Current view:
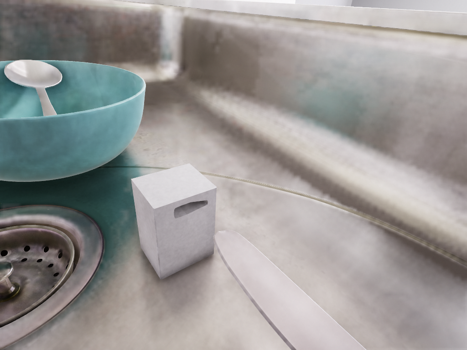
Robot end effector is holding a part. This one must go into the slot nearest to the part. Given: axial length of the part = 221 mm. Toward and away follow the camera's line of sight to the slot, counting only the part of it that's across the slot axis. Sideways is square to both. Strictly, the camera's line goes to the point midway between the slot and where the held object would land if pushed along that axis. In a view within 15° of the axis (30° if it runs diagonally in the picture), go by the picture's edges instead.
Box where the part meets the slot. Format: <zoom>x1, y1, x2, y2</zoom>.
<zoom>130, 160, 270, 300</zoom>
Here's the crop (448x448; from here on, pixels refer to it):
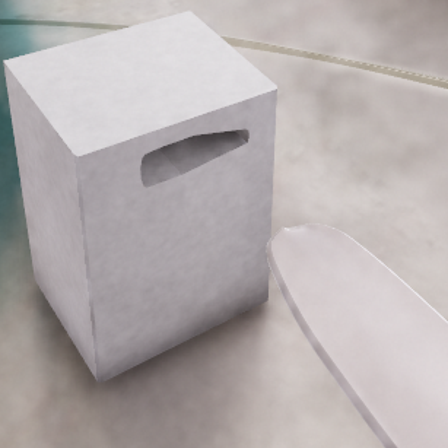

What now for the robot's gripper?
It's lined up and straight, so slide it straight in.

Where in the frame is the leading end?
(283,228)

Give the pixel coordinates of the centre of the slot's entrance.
(196,152)

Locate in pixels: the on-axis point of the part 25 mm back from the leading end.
(399,343)

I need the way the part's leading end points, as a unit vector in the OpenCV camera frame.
[-0.61, -0.43, 0.67]

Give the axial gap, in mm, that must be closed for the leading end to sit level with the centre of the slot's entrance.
24.4 mm

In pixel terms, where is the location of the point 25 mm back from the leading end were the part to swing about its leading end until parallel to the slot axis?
(396,346)
